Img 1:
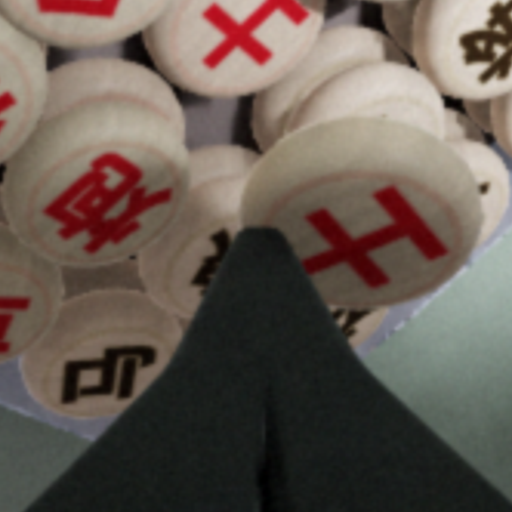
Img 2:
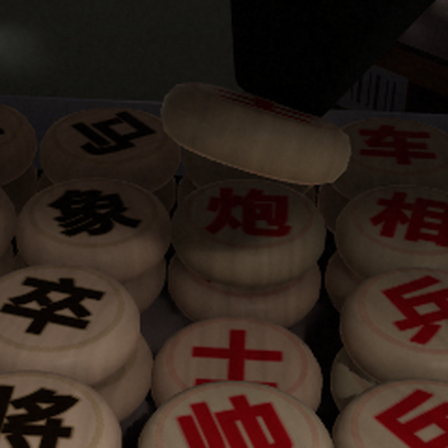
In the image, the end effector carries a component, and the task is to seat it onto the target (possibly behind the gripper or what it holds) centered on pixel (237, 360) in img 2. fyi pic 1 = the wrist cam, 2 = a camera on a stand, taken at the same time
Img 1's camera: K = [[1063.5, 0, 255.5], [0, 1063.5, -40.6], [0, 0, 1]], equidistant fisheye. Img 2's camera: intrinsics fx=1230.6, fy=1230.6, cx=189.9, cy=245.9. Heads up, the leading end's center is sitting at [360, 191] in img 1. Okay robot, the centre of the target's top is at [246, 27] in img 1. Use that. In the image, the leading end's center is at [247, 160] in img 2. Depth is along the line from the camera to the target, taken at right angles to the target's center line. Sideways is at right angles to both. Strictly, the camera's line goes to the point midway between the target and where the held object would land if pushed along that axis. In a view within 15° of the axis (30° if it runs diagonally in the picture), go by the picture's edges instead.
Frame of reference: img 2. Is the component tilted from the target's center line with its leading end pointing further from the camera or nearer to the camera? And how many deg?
Nearer, 22°
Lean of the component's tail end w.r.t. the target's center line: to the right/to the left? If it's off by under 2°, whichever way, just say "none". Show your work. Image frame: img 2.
Leading end at [247, 160]
10 mm back along its center line: [268, 91]
If it were straight, that would be at [250, 95]
The difference has a component of 17.7 px to the right
At about 7.4 px/mm, that's 17.7 / 7.4 = 2.4 mm
Its tail end leans asin(2.4 / 10) = 14° that way, so its leading end points to the left
=> Right
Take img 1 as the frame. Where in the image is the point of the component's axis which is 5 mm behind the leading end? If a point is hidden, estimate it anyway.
[360, 224]
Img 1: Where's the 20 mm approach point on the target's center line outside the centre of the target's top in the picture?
[305, 111]
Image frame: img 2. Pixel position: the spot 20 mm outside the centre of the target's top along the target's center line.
[243, 253]
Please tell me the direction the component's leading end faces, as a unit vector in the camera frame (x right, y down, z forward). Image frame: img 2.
[-0.28, 0.94, 0.21]
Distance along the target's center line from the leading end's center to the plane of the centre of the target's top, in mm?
35.3 mm
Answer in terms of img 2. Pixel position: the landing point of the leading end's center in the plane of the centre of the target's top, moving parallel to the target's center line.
[236, 359]
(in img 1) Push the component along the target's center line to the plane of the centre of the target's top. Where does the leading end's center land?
[245, 29]
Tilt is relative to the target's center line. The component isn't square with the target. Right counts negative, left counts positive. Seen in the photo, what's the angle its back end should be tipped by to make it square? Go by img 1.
-24°
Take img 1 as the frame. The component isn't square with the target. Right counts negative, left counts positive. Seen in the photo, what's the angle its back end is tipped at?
24°
